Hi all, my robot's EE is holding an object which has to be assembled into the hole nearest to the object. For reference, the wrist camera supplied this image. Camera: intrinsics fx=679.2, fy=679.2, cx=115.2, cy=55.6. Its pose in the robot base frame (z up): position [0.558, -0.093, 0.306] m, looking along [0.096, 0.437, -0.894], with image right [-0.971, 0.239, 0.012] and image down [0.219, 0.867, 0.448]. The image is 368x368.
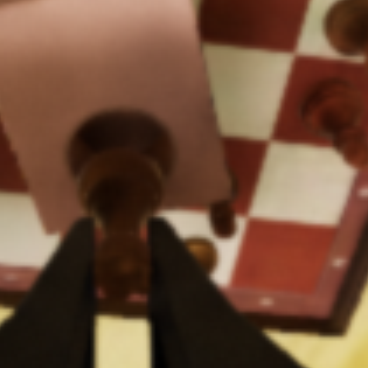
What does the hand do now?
It's lined up and straight, so push it straight in.

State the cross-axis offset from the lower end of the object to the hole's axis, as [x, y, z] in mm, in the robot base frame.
[-0.2, 0.2, 0.0]

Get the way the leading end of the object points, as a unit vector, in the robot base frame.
[0.00, 0.02, -1.00]

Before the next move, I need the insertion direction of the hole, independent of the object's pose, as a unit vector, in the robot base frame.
[0.00, 0.00, -1.00]

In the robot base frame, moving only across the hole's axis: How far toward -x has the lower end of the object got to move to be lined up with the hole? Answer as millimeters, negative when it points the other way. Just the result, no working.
0
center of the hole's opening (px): (120, 156)
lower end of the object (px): (120, 182)
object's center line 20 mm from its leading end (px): (122, 259)
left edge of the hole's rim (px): (67, 157)
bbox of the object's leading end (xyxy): [78, 146, 162, 216]
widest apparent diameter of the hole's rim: 106 px
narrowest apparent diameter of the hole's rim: 87 px
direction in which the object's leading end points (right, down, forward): [-0.01, -0.43, 0.90]
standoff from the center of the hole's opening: 8 mm
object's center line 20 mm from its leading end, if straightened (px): (122, 260)
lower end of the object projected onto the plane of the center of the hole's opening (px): (119, 155)
